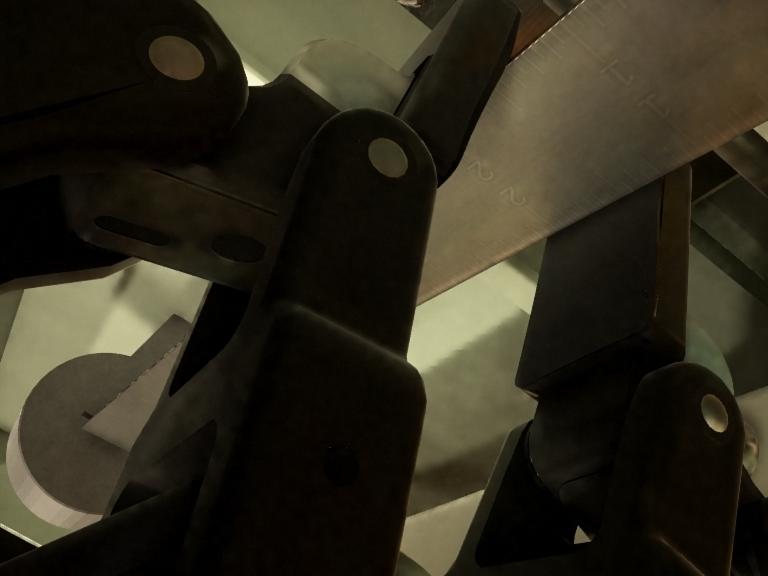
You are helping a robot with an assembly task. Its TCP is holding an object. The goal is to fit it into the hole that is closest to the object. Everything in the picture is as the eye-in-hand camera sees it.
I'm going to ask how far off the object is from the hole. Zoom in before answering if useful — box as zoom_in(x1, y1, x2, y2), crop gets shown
zoom_in(20, 360, 180, 520)
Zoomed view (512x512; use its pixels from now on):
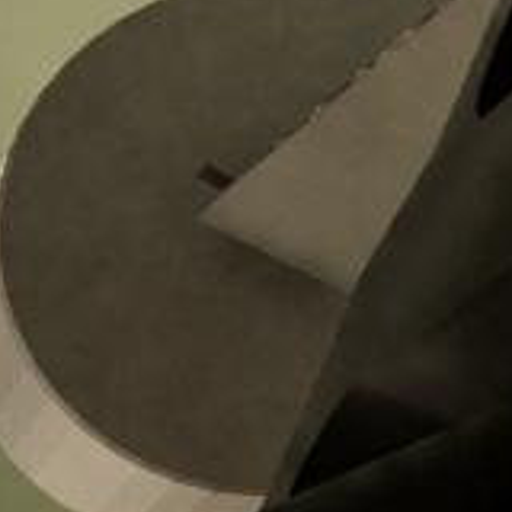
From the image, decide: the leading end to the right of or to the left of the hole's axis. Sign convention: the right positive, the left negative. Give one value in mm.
-0.3
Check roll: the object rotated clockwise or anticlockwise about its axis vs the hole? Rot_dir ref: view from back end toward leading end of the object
anticlockwise
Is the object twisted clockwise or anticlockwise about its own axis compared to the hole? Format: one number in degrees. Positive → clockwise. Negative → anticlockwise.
-6
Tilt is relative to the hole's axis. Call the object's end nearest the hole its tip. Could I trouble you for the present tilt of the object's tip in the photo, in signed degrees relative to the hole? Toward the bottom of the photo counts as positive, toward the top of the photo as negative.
-7°
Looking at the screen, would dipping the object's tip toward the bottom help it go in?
Yes
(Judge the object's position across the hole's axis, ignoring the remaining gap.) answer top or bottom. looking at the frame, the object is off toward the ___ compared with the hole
bottom
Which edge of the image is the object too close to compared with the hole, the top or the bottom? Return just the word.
bottom
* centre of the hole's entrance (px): [288, 222]
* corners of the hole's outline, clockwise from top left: [206, 162], [378, 268], [368, 282], [196, 176]
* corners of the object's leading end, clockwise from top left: [198, 209], [375, 297], [371, 305], [194, 217]
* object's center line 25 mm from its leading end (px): [331, 227]
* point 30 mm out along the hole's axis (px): [345, 156]
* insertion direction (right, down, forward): [-0.52, 0.43, 0.73]
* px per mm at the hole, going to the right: 7.6
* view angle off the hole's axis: 20 deg
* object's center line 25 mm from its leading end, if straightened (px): [333, 203]
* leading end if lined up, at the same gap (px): [298, 211]
